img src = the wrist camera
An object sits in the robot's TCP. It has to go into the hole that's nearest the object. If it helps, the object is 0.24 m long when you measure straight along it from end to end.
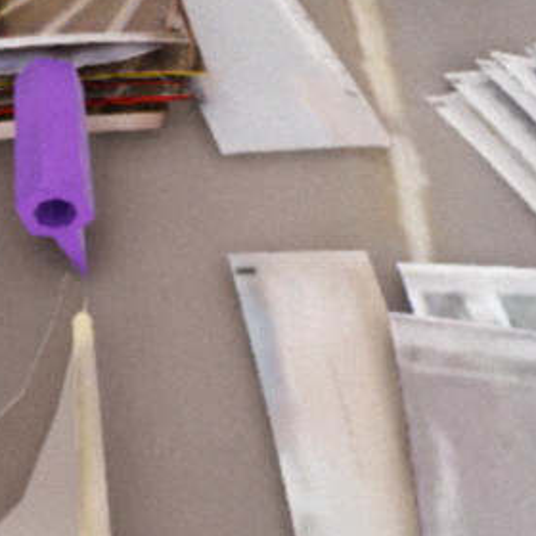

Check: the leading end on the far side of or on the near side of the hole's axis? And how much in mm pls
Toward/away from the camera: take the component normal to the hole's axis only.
1.6 mm to the far side

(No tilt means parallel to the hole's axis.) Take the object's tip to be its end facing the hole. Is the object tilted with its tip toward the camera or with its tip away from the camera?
It's tilted 5.1° with its tip away from the camera.

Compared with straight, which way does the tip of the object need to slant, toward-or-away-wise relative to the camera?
Toward the camera

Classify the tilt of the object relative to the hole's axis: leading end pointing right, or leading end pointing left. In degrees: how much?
0.2° right

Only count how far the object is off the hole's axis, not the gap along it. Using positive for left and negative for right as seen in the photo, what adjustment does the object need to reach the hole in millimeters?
+3.9 mm

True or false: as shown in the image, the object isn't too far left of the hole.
True

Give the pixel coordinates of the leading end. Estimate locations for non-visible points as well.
(82, 315)

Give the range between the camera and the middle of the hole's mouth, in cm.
16.5 cm

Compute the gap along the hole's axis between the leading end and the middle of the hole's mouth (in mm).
24.7

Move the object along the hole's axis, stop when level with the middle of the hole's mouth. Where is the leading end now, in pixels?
(75, 218)
